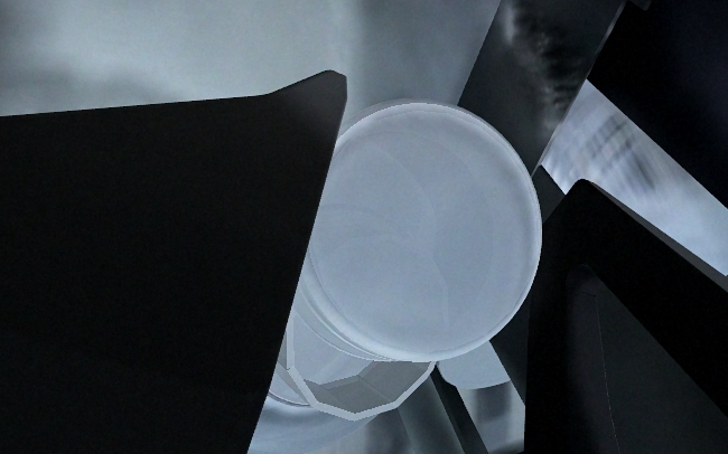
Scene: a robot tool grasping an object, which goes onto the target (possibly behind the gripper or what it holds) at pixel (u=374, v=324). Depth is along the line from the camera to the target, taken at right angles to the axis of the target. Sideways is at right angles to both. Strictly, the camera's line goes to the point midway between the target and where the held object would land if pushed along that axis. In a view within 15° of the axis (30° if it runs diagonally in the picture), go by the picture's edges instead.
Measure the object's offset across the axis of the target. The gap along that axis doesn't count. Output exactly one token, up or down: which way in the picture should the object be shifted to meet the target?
down

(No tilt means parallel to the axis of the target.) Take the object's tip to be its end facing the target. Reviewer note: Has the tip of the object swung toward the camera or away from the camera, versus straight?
The tip has swung 15° away from the camera.

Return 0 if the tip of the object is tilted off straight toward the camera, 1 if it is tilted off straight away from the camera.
1

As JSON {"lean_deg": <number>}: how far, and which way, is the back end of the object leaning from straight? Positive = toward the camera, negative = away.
{"lean_deg": 15}

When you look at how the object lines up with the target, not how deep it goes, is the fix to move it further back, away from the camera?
Yes

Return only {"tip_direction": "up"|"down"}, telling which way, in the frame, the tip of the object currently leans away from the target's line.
{"tip_direction": "down"}

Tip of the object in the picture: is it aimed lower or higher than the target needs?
lower

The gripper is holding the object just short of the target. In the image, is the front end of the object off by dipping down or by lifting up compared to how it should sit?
down
